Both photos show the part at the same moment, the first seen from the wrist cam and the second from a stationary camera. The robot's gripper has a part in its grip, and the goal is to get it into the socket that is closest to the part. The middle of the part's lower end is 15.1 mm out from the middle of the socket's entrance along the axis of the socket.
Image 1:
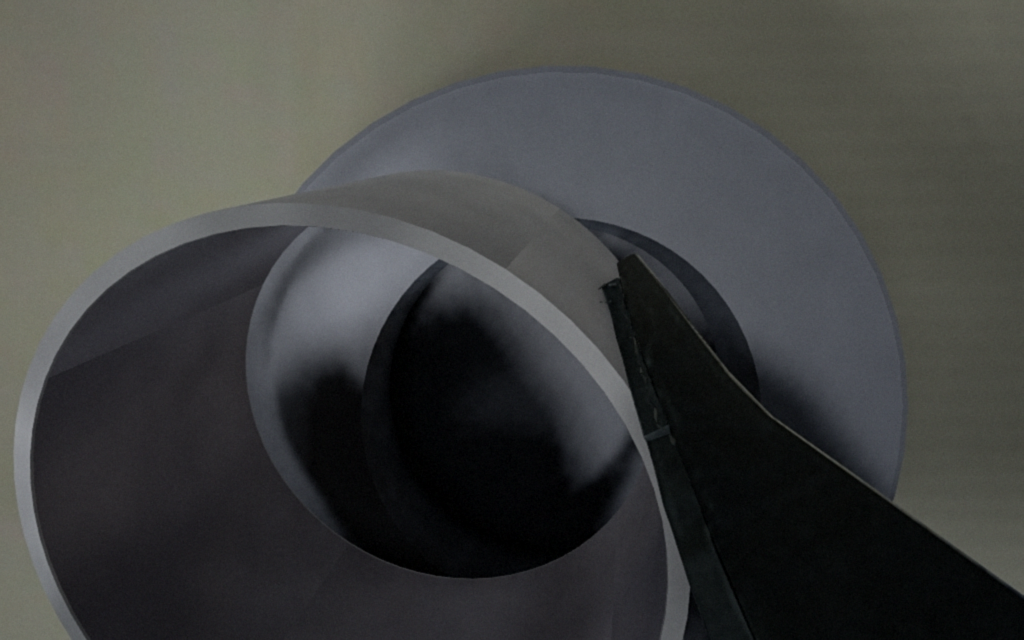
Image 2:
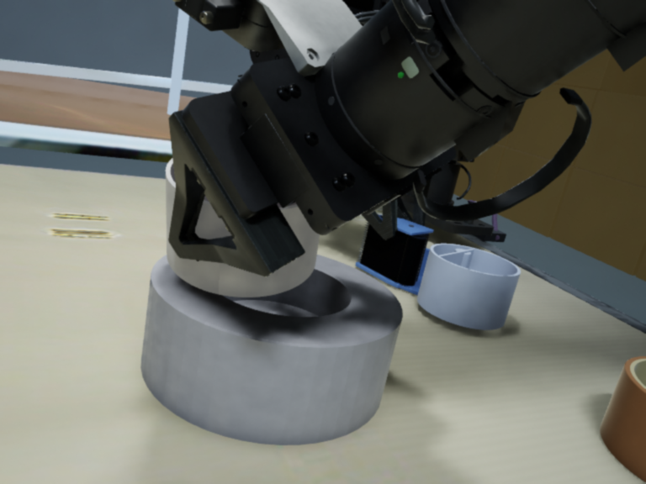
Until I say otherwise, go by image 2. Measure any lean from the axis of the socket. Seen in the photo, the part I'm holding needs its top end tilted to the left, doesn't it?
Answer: No

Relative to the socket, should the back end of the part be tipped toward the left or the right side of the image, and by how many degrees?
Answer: Toward the right side, 3.9 degrees
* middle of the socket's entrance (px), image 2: (280, 284)

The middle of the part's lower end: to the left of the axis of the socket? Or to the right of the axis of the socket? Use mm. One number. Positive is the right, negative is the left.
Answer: -23
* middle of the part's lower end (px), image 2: (242, 252)
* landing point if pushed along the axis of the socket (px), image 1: (450, 382)
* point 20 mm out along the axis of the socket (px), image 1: (565, 445)
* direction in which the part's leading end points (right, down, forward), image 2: [-0.13, 0.85, 0.51]
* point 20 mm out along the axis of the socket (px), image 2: (286, 251)
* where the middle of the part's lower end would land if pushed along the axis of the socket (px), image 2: (238, 278)
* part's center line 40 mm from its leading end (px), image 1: (353, 519)
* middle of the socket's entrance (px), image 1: (559, 419)
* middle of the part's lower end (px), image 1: (440, 397)

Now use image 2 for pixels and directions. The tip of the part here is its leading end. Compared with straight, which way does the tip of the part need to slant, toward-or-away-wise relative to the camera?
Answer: Toward the camera

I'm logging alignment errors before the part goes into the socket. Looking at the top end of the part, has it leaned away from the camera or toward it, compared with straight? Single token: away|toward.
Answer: toward

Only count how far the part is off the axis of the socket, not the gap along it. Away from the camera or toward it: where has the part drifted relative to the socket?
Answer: Toward it

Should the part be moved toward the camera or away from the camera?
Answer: away from the camera

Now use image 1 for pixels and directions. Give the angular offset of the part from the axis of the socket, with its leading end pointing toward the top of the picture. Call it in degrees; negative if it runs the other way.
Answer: 11.1
